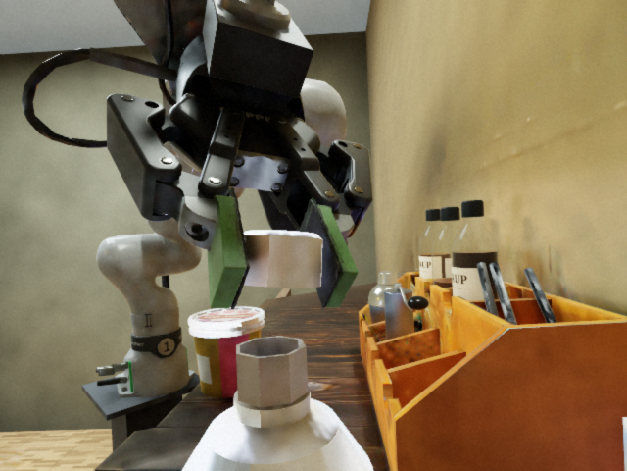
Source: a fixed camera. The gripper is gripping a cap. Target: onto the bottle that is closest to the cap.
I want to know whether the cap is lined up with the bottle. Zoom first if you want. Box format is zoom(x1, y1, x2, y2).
zoom(210, 240, 390, 420)
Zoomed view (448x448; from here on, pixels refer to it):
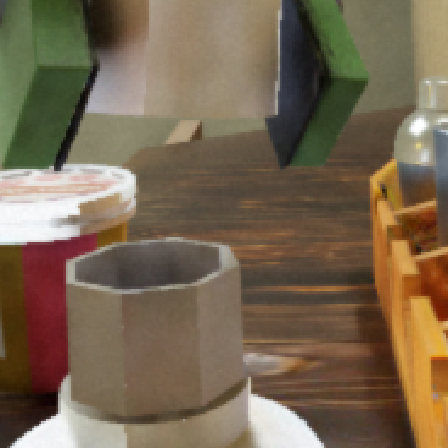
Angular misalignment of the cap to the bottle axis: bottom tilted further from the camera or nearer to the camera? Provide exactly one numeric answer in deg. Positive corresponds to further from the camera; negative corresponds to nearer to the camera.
-5
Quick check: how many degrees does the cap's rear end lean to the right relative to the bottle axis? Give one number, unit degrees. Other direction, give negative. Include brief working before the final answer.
Bottom at (173, 111)
10 mm back along its center line: (176, 48)
If it were straight, that would be at (170, 48)
The difference has a component of 5.7 px to the right
At about 6.29 px/mm, that's 5.7 / 6.29 = 0.9 mm
Its rear end leans asin(0.9 / 10) = 5° that way, so its bottom points to the left
So: +5
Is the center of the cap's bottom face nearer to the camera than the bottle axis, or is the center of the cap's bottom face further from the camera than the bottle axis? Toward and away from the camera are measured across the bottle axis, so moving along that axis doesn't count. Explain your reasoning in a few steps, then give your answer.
Bottom at (173, 111), bottle at (151, 262)
Gap along the axis ≈ 22.1 mm
Pushed straight on, it lands at (179, 250)
Its miss has a component of 10.0 px further from the camera
Scale that way ≈ 1.88 px/mm
Offset = 10.0 / 1.88 = 5.3 mm
So: Further
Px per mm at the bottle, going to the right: 6.6
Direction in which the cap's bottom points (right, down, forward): [-0.04, 1.00, -0.08]
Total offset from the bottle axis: 6.9 mm
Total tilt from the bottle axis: 7 degrees
